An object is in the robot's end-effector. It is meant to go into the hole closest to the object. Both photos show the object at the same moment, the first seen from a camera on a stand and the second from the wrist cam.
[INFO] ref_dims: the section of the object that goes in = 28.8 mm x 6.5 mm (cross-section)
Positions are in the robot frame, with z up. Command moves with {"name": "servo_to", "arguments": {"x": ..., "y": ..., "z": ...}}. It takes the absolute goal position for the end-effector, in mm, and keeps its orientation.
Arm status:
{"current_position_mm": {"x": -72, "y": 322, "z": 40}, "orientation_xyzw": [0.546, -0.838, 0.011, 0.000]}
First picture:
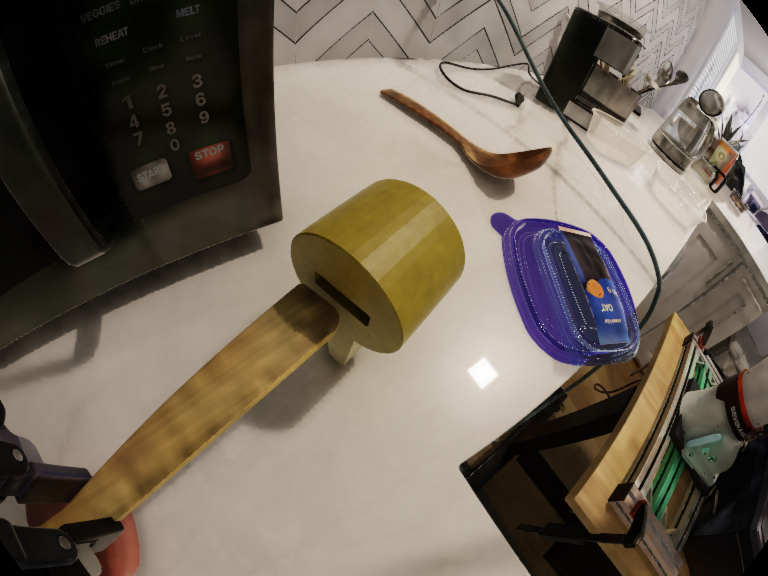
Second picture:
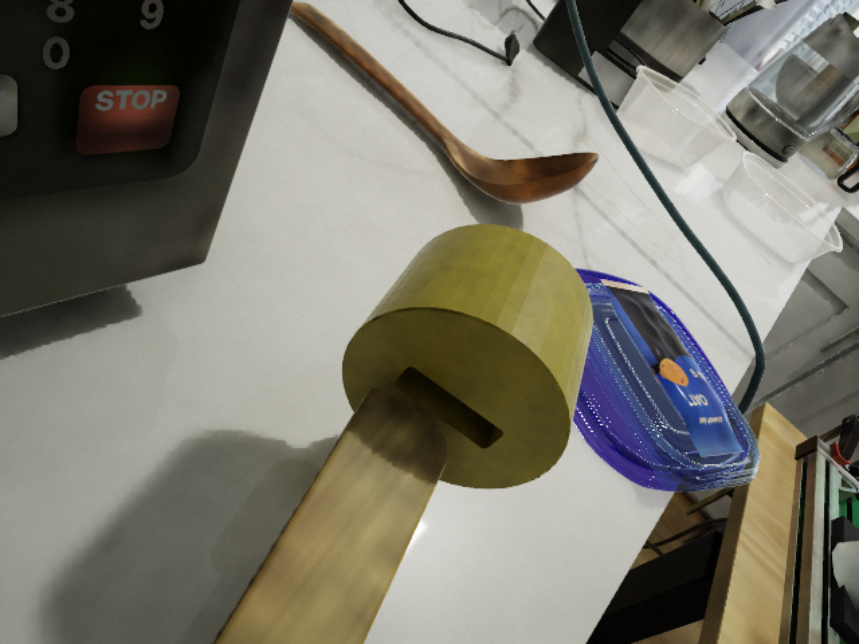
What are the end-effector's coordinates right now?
{"x": -72, "y": 322, "z": 40}
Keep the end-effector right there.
{"name": "servo_to", "arguments": {"x": -72, "y": 322, "z": 40}}
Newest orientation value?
[0.546, -0.838, 0.011, 0.000]
